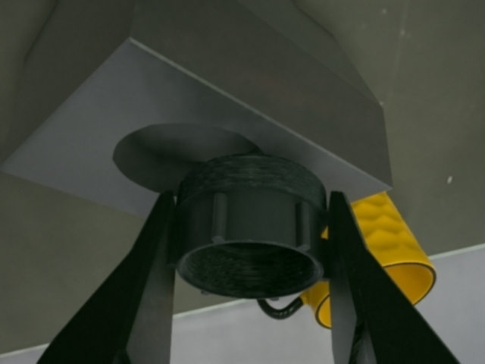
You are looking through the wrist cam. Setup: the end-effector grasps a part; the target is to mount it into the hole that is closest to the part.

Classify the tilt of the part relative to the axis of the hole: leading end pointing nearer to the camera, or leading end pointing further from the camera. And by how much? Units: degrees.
further, 7°
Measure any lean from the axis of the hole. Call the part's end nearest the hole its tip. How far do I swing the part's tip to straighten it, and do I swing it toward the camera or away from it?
7°, toward the camera
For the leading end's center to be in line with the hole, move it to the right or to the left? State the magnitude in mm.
left, 23.8 mm
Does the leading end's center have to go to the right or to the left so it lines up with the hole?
left
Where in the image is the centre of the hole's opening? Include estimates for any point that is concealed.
(191, 166)
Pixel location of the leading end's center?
(251, 195)
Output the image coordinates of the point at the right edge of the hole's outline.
(269, 170)
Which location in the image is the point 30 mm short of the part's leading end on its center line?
(249, 268)
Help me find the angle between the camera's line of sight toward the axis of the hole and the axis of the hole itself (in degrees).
61°
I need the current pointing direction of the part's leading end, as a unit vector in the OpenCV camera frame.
[0.03, -0.83, 0.56]
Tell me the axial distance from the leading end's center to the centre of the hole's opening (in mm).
12.3 mm
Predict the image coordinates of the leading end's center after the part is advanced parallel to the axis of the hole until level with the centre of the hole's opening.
(251, 167)
